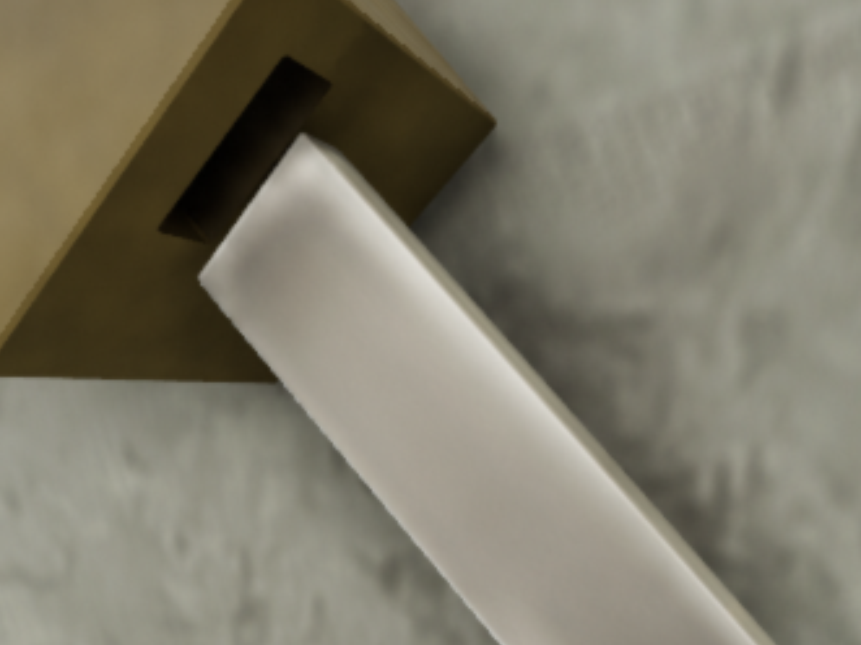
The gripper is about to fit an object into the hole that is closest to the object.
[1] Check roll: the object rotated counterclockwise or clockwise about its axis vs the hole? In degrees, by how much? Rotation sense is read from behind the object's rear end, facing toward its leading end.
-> 0°

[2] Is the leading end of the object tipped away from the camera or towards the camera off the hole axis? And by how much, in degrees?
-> Away, 4°

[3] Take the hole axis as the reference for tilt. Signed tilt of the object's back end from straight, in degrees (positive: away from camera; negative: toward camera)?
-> -4°

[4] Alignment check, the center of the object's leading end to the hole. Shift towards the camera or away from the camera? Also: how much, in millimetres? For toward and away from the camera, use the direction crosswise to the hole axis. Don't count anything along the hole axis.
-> Towards, 4.7 mm

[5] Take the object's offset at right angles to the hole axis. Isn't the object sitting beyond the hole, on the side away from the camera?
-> Yes

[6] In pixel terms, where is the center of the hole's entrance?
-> [244, 157]

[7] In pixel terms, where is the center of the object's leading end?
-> [264, 211]

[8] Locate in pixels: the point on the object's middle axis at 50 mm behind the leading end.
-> [587, 587]

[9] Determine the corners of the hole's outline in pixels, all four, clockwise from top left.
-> [284, 53], [333, 84], [210, 245], [154, 231]

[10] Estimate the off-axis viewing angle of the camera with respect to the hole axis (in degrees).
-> 53°

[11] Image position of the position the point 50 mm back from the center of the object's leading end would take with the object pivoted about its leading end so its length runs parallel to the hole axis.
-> [588, 590]
